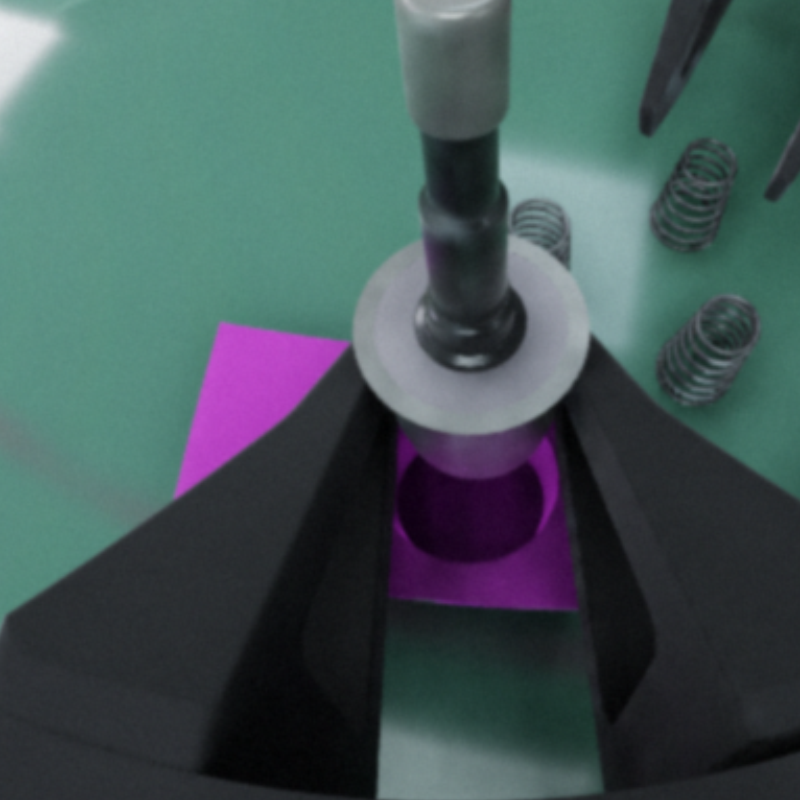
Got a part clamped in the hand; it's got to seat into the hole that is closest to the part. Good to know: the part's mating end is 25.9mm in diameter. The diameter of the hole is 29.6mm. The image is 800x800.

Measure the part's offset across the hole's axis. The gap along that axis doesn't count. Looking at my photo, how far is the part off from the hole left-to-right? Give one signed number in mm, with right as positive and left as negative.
+1.2 mm

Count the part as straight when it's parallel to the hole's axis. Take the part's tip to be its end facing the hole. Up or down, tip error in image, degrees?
Down 5°

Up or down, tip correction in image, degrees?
Up 5°

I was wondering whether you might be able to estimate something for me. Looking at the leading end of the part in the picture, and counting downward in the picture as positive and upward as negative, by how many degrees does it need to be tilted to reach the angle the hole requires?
-5°

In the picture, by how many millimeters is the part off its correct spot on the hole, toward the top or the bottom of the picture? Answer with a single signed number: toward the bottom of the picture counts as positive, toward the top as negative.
-11.3 mm

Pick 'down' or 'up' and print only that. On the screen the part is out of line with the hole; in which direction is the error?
up
